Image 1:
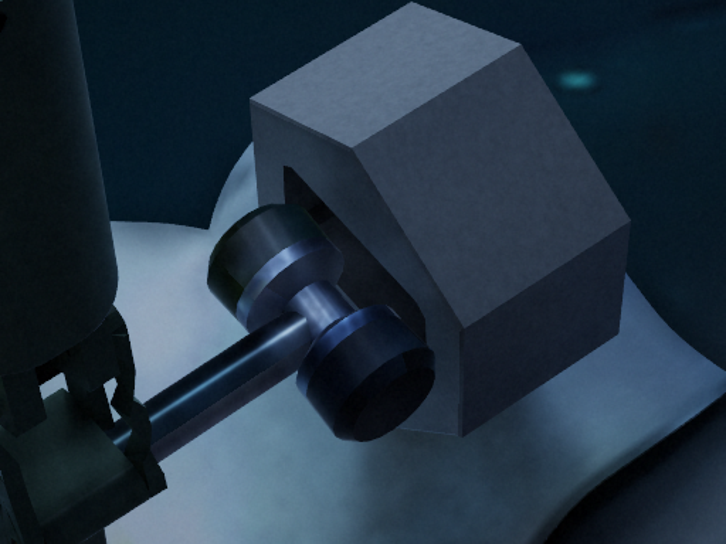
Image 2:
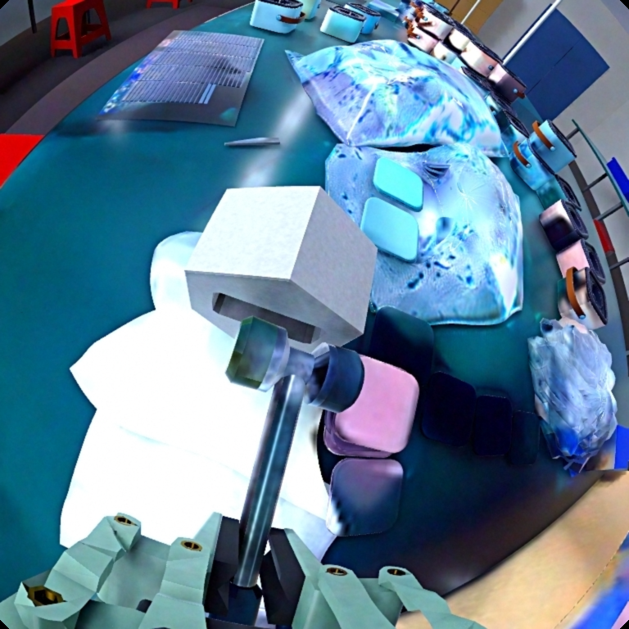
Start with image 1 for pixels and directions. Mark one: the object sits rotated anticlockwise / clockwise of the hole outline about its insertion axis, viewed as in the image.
clockwise
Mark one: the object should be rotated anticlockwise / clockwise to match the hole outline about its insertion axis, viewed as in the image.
anticlockwise
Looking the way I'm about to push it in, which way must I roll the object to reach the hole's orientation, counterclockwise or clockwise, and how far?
Counterclockwise, 3.0°.
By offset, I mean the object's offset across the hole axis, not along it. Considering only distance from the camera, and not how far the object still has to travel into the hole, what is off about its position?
It is too close to the camera
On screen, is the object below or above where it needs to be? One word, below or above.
below
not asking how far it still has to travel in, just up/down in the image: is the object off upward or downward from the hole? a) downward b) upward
a
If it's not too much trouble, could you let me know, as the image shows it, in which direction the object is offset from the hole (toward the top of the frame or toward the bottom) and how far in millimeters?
Toward the bottom of the frame, 5.9 mm
